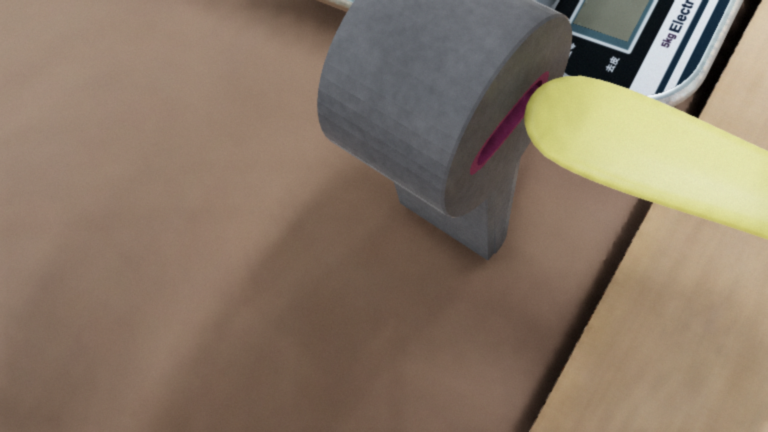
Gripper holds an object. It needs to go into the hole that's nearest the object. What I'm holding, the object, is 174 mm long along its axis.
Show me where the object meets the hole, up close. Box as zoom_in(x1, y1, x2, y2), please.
zoom_in(378, 0, 768, 390)
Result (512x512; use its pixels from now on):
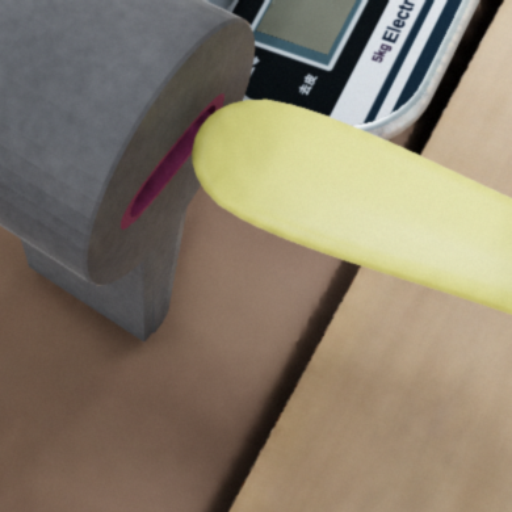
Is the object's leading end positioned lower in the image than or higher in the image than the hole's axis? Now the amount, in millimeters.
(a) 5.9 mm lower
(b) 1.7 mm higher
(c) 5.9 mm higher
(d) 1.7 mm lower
c
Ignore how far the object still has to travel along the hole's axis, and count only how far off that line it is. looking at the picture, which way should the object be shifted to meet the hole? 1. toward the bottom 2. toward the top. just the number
1
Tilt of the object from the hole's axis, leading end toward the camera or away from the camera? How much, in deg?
Toward, 11°
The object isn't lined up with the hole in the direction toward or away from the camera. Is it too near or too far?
Too near
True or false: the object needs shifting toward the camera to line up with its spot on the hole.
False
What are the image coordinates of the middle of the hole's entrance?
[173, 160]
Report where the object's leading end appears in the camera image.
[197, 132]
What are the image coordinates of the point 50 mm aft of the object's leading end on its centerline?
[503, 255]
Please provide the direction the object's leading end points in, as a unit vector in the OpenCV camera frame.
[-0.89, -0.41, 0.21]
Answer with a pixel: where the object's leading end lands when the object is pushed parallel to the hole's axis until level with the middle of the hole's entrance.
[181, 124]
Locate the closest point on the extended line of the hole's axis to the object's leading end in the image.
[189, 169]
